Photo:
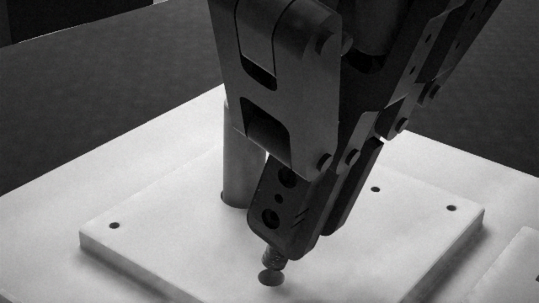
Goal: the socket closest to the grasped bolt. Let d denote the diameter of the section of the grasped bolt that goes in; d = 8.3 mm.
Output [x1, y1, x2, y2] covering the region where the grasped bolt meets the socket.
[230, 203, 330, 303]
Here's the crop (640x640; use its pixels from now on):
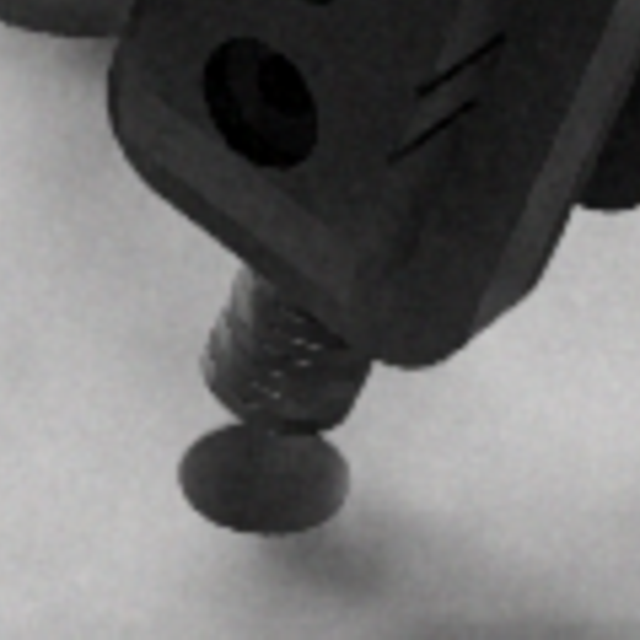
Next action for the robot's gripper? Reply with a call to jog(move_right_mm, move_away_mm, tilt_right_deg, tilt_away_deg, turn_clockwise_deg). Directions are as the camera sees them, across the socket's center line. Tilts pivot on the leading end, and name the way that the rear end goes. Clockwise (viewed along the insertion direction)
jog(-0.3, 0.2, -16, 5, 0)
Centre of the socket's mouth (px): [265, 476]
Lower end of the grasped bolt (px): [277, 380]
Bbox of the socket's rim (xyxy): [180, 421, 350, 532]
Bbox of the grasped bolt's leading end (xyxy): [201, 322, 352, 440]
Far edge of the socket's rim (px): [268, 421]
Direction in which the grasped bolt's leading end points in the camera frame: [-0.31, 0.77, 0.56]
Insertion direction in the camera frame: [-0.04, 0.86, 0.51]
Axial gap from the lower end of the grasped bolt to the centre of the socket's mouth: 6.5 mm
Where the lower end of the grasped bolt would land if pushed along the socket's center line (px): [271, 478]
